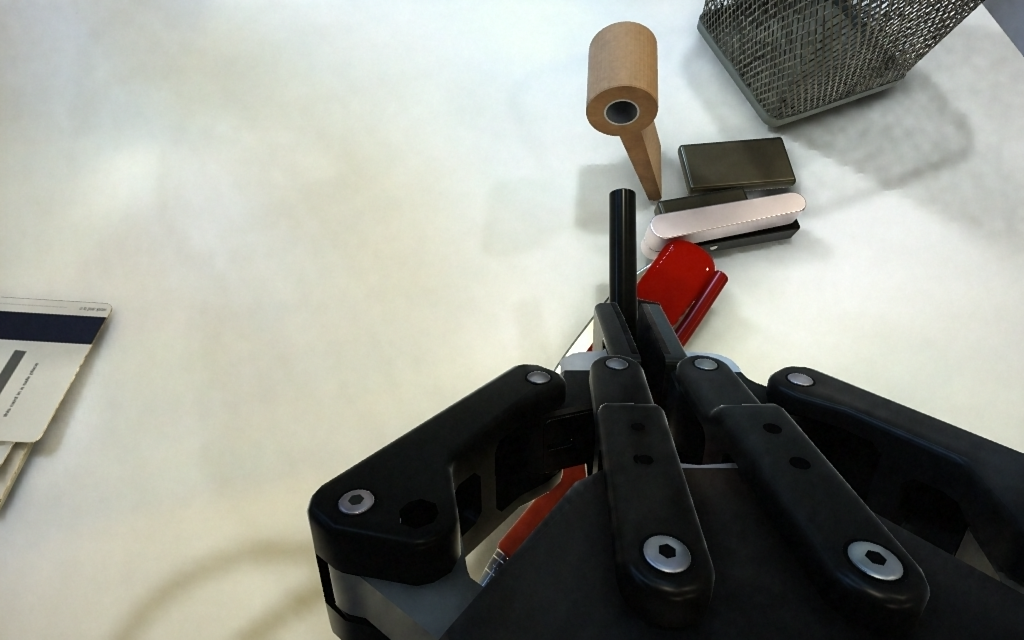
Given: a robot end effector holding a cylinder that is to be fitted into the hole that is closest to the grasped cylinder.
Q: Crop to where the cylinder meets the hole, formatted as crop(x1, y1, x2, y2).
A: crop(460, 30, 760, 330)
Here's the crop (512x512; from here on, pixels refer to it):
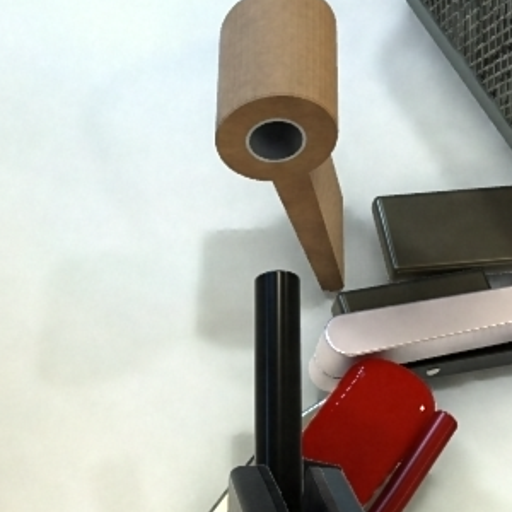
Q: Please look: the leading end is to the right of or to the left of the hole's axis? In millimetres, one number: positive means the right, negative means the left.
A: +0.5
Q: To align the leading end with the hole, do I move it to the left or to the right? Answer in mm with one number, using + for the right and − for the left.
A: -0.5
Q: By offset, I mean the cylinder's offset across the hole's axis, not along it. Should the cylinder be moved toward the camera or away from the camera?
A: toward the camera
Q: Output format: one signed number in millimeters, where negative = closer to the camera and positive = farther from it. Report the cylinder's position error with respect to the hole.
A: 6.5
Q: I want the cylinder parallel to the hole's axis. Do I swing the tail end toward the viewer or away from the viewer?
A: Toward
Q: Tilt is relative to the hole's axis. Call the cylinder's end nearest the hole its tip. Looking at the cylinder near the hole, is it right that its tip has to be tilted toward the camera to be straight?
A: No
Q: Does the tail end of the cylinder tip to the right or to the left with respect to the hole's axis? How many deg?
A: Right, 1°
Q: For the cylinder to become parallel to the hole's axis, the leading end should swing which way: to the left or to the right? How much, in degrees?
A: Right, 1°
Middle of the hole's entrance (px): (275, 141)
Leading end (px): (276, 278)
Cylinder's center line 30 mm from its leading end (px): (278, 431)
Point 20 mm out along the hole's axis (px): (274, 225)
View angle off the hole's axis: 48°
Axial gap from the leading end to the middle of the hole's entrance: 27.4 mm
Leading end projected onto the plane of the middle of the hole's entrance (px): (278, 163)
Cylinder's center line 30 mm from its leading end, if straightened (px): (275, 420)
